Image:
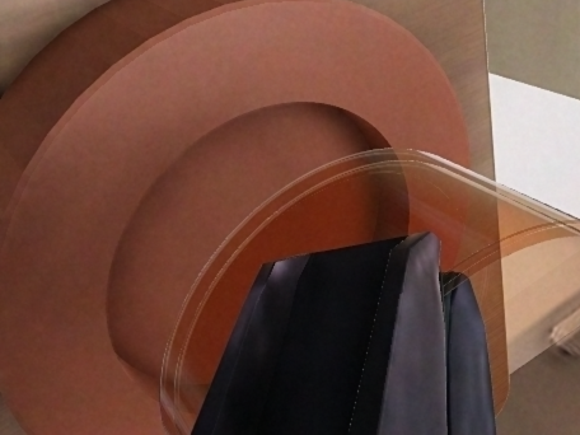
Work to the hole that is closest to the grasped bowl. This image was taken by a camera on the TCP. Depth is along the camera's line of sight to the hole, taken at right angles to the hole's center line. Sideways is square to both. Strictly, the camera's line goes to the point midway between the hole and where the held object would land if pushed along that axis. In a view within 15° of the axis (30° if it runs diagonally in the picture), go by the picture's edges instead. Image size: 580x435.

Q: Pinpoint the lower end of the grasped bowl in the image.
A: (342, 329)

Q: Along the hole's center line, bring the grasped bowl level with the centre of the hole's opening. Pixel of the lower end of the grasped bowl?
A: (257, 253)

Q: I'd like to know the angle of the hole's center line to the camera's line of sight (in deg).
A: 43

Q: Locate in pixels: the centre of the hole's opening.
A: (276, 268)

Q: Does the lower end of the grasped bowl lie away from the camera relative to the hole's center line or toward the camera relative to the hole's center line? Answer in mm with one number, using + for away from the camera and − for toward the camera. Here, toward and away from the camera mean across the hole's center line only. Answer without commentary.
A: -7.7

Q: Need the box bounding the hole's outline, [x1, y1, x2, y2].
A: [106, 103, 408, 414]

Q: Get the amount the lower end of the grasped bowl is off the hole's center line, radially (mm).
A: 7.7
